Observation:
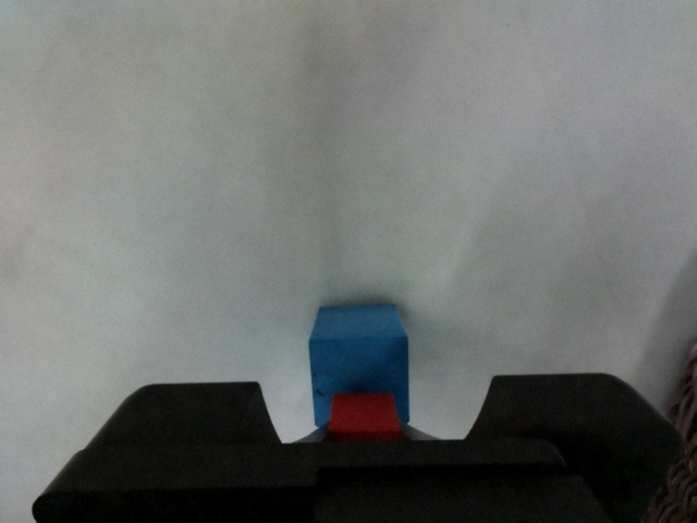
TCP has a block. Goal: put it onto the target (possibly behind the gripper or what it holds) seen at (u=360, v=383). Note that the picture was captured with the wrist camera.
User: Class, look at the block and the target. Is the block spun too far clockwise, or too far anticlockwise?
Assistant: clockwise

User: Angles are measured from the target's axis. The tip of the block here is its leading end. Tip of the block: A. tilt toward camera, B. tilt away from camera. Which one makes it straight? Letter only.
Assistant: A

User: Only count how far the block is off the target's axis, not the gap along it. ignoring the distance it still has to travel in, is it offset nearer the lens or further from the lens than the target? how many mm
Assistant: further from the lens, 14 mm
